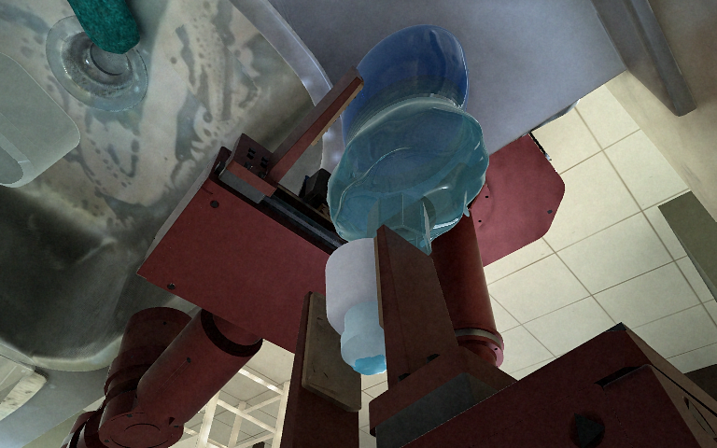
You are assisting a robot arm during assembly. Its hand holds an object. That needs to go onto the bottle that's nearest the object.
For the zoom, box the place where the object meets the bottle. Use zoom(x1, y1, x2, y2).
zoom(240, 170, 470, 400)
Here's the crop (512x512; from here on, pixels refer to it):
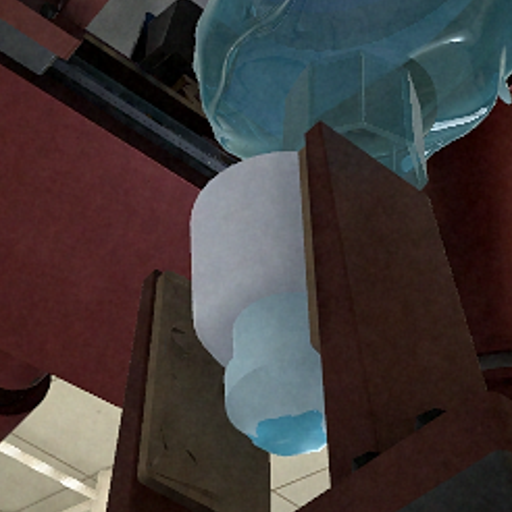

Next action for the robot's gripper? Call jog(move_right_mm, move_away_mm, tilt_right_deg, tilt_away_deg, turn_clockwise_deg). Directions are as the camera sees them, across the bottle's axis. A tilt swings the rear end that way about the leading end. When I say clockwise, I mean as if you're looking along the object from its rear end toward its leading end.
jog(11.9, 0.5, -7, 2, 0)

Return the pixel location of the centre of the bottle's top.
[354, 176]

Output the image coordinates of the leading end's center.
[283, 221]

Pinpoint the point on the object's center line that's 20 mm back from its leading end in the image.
[294, 314]

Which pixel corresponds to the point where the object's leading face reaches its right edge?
[376, 215]

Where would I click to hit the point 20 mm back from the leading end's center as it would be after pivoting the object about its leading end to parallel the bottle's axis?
[278, 317]
